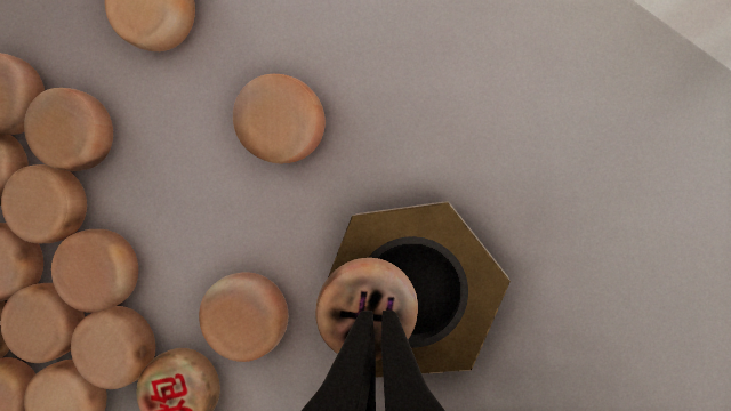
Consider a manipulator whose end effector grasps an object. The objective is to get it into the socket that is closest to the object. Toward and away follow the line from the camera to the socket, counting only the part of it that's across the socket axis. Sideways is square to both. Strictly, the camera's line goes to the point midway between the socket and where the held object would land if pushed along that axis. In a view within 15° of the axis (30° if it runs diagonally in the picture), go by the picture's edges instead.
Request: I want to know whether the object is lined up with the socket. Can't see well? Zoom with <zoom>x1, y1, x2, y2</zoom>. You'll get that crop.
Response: <zoom>190, 71, 530, 411</zoom>
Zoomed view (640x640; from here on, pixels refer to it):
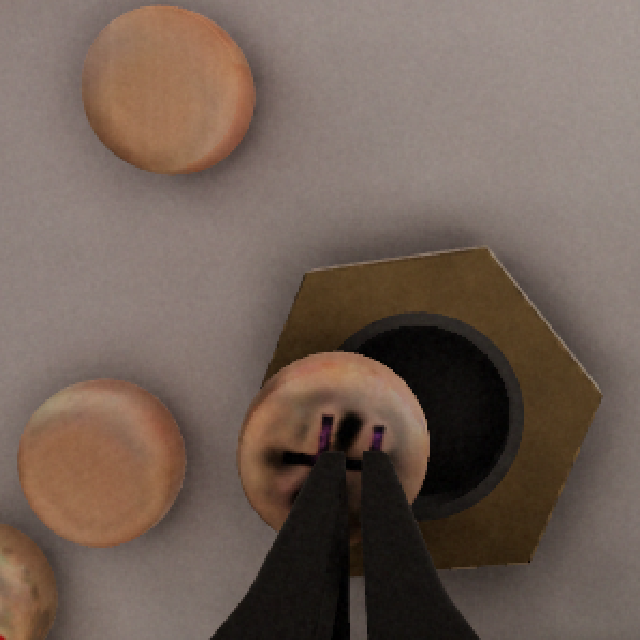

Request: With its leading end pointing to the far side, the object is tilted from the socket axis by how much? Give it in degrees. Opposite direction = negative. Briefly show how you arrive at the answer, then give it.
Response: Leading end at (333, 436)
10 mm back along its center line: (331, 460)
If it were straight, that would be at (321, 454)
The difference has a component of 0.5 px to the far side
At about 6.95 px/mm, that's 0.5 / 6.95 = 0.1 mm
Its tail end leans asin(0.1 / 10) = 1° that way, so its leading end points to the near side
Answer: -1

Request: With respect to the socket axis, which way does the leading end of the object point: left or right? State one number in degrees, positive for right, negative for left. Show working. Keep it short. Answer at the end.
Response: Leading end at (333, 436)
10 mm back along its center line: (331, 460)
If it were straight, that would be at (321, 454)
The difference has a component of 11.8 px right
At about 7.23 px/mm, that's 11.8 / 7.23 = 1.6 mm
Its tail end leans asin(1.6 / 10) = 9° that way, so its leading end points left
Answer: -9

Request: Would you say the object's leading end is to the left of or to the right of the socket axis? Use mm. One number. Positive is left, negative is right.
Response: 9.5

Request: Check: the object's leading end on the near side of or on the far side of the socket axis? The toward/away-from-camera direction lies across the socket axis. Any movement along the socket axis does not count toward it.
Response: Far side

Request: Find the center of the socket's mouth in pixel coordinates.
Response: (415, 417)

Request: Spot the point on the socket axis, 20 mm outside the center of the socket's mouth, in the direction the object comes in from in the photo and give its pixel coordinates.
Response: (403, 451)

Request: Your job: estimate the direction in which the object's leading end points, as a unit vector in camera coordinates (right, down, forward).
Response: [0.03, -0.14, 0.99]

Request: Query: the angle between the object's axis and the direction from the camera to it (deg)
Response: 19

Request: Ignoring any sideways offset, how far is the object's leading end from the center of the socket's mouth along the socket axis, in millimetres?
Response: Hard to tell from nearly end-on: about 2 to 18 mm. A side view would settle it.

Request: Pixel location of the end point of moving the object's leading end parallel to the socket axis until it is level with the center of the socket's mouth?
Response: (341, 425)

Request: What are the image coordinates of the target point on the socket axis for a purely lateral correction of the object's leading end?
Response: (411, 427)

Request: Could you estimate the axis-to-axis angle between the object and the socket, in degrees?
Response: 9
